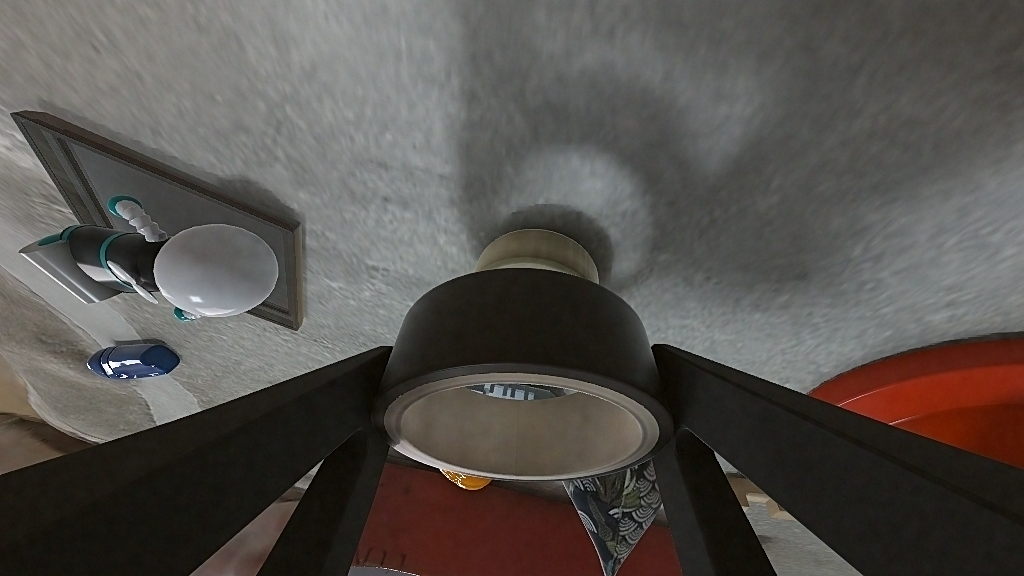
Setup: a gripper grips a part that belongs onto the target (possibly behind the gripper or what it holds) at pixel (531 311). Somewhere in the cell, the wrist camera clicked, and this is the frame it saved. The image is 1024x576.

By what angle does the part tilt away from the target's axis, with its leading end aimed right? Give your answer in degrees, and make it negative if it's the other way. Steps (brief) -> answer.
Leading end at (521,355)
10 mm back along its center line: (520,402)
If it were straight, that would be at (514,400)
The difference has a component of 5.7 px right
At about 5.46 px/mm, that's 5.7 / 5.46 = 1.0 mm
Its tail end leans asin(1.0 / 10) = 6° that way, so its leading end points left
Answer: -6
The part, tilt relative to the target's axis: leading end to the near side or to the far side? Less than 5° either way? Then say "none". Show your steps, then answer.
If it were straight, the part would be seen about 55° from end-on
It's seen about 57° from end-on
Its tail end leans 57 - 55 = 2° to the far side, so its leading end points to the near side
Answer: none
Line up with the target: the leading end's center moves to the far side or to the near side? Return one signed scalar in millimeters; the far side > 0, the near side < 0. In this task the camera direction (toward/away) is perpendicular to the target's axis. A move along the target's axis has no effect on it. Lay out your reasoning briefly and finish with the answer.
Leading end at (521,355), target at (531,311)
Gap along the axis ≈ 14.0 mm
Pushed straight on, it lands at (529,306)
Its miss has a component of 5.0 px to the near side
Scale that way ≈ 2.86 px/mm
Offset = 5.0 / 2.86 = 1.7 mm
Answer: 1.7
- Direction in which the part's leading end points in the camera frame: [0.05, -0.71, 0.71]
